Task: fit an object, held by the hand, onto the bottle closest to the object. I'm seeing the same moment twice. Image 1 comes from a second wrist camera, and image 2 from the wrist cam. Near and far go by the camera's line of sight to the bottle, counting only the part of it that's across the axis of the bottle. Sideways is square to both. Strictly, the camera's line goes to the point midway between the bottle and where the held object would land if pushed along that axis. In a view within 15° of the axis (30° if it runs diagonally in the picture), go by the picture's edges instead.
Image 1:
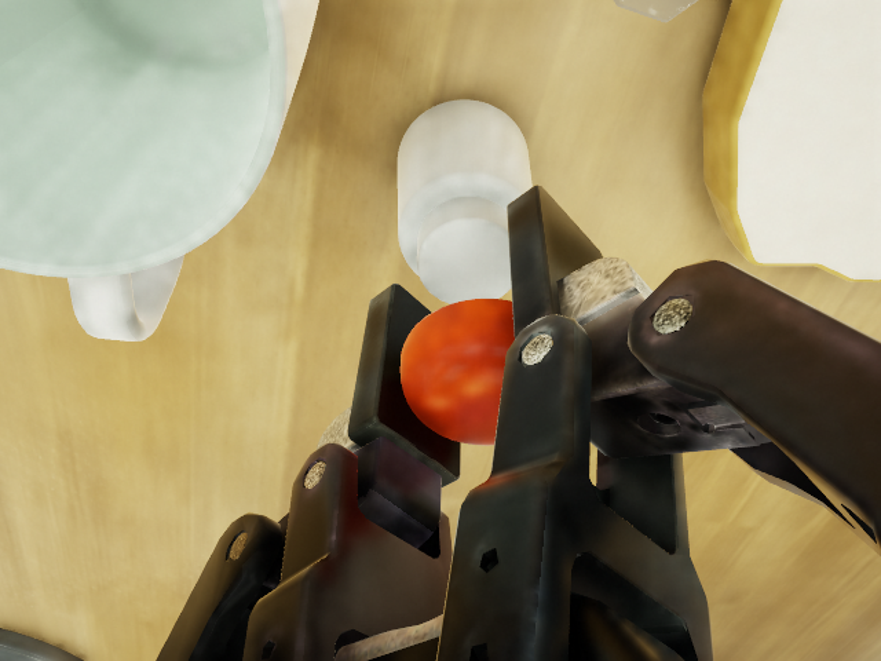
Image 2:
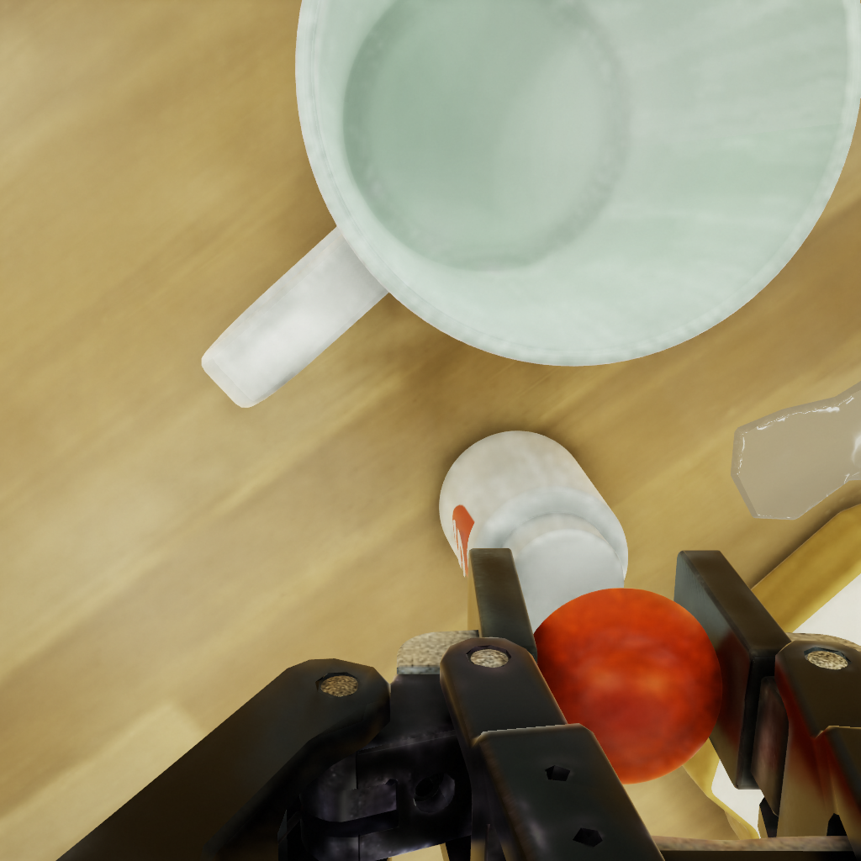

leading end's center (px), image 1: (485, 360)
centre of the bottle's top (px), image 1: (469, 265)
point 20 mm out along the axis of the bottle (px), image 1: (472, 324)
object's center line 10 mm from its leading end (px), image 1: (486, 403)
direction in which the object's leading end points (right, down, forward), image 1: [0.03, -0.69, 0.73]
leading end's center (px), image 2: (615, 675)
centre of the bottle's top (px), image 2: (565, 587)
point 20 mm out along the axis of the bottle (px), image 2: (596, 636)
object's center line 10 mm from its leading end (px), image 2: (629, 712)
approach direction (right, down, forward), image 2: [-0.11, -0.23, 0.97]
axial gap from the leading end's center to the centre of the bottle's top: 29.0 mm
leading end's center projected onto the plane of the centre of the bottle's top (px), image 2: (568, 598)
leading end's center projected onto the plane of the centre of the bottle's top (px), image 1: (478, 270)
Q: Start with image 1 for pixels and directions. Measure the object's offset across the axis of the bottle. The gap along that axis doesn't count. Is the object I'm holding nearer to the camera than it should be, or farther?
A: It's farther than it should be.
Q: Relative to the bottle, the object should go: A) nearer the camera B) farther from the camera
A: A
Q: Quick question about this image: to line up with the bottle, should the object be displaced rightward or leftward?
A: It should be displaced leftward.
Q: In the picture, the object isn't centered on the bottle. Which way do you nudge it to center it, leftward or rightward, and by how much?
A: Leftward, 1.8 mm
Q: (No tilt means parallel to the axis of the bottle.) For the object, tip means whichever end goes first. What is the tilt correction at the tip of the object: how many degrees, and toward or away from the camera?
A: 5.4° away from the camera
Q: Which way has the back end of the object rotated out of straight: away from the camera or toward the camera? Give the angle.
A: Away from the camera, 5.4°
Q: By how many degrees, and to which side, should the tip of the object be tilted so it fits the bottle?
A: 2.4° to the left
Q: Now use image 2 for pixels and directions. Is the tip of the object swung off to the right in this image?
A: Yes.
